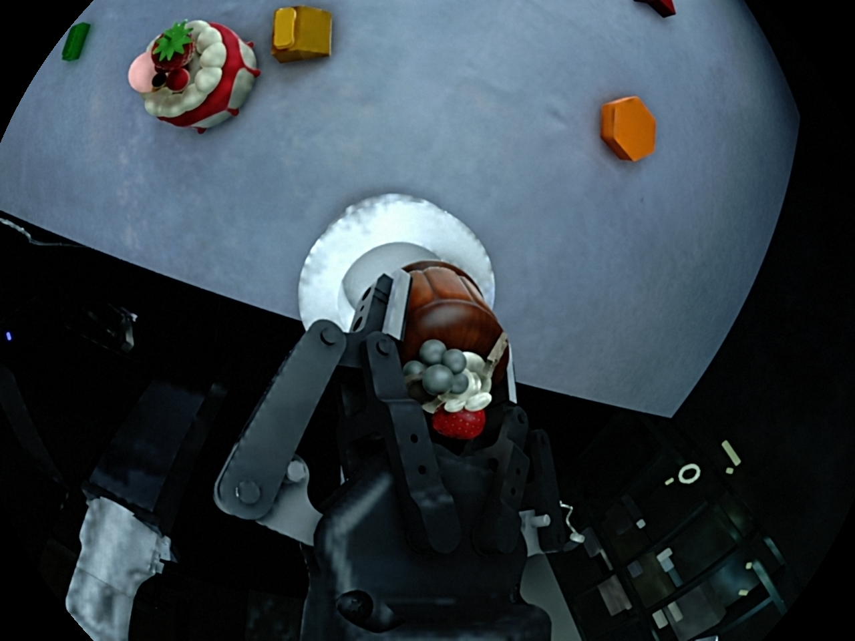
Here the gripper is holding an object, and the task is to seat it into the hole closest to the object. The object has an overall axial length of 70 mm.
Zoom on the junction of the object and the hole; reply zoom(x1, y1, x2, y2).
zoom(250, 210, 570, 530)
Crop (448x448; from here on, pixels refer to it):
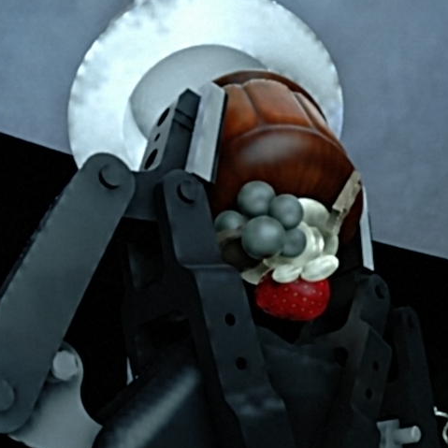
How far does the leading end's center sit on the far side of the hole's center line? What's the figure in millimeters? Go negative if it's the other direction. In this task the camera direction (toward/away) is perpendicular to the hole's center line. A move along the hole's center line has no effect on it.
9.6
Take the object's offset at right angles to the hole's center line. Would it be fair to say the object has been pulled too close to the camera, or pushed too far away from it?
pushed
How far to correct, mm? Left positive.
12.1 mm
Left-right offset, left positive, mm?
-12.1 mm
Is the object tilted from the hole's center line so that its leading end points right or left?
Left
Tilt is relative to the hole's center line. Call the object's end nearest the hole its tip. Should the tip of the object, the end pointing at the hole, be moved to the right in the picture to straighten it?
Yes
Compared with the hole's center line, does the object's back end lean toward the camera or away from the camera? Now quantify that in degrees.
2 degrees toward
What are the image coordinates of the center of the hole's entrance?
(208, 130)
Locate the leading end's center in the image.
(248, 152)
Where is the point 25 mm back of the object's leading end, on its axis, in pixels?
(265, 184)
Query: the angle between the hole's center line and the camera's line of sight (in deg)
24
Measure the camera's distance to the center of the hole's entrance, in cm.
16.9 cm
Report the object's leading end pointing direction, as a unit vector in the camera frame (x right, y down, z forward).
[-0.22, -0.41, 0.89]
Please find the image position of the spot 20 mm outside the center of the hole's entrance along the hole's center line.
(213, 154)
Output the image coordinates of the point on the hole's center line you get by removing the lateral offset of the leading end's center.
(210, 139)
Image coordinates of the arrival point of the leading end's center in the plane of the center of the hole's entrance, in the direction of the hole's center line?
(245, 143)
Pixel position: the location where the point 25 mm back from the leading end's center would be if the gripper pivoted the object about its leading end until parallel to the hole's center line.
(261, 187)
